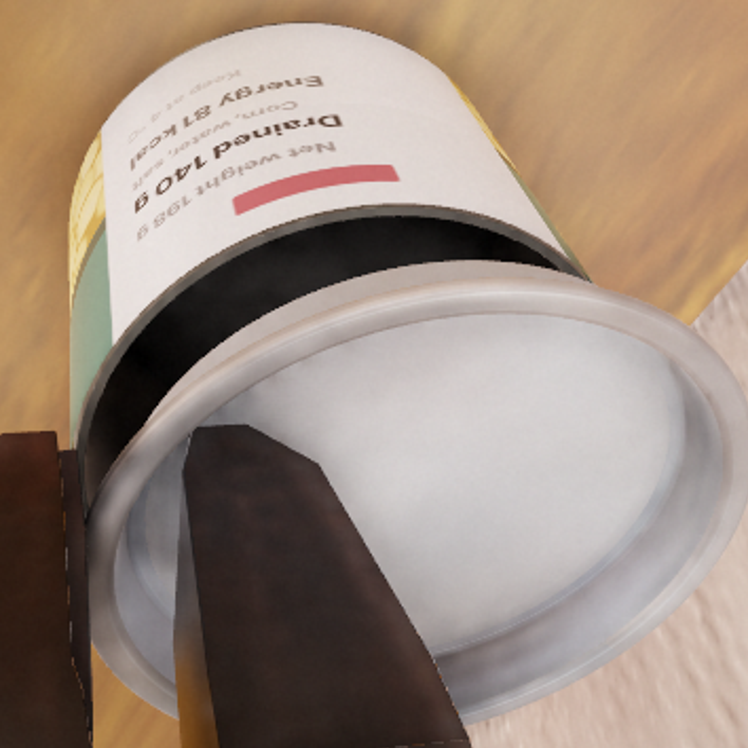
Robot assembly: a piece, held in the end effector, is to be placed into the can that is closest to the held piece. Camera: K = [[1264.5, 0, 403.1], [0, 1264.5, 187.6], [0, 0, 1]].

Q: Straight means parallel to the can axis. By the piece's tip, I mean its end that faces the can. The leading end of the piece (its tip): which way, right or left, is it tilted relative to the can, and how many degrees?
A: Right, 2°
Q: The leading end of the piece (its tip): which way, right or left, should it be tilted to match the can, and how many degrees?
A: Left, 2°
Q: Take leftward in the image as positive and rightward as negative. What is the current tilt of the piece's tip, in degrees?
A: -2°
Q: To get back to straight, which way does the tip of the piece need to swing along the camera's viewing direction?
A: Away from the camera
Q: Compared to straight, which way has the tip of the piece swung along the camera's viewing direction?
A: Toward the camera
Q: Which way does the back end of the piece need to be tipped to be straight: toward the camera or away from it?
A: The back end needs to be tipped toward the camera.
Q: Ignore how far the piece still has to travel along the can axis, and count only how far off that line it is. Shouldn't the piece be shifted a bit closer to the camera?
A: No
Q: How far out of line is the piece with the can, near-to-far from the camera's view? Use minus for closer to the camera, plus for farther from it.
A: -6.3 mm
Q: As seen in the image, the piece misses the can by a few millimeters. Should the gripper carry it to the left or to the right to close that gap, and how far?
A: To the left, 3.9 mm
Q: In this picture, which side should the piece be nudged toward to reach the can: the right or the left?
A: It should be nudged toward the left.
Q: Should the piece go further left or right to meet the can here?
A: left
